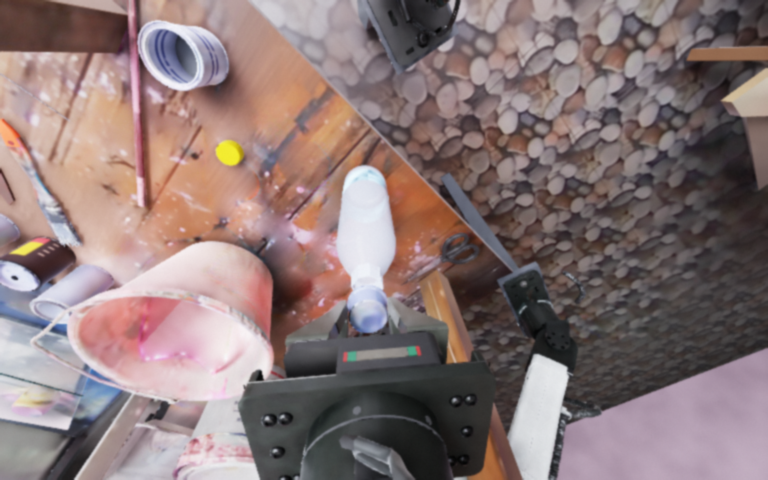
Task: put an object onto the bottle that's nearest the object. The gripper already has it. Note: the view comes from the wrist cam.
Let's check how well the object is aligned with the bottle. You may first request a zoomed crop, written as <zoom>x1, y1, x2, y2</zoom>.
<zoom>310, 250, 410, 350</zoom>
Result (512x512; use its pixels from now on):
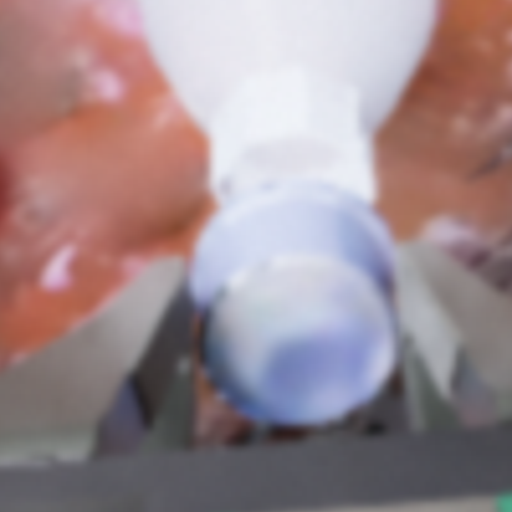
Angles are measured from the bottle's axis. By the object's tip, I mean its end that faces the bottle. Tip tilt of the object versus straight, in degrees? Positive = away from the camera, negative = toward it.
+14°
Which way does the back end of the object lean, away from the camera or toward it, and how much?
Toward the camera, 14 degrees.
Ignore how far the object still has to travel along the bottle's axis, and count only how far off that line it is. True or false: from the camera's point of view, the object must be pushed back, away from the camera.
False
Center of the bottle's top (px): [293, 189]
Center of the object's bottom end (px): [295, 270]
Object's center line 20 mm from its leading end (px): [299, 345]
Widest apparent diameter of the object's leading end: 206 px
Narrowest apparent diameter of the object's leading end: 176 px
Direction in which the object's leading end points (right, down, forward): [-0.08, -0.34, 0.94]
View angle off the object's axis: 33 degrees
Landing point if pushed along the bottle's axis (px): [294, 214]
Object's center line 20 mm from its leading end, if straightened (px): [297, 371]
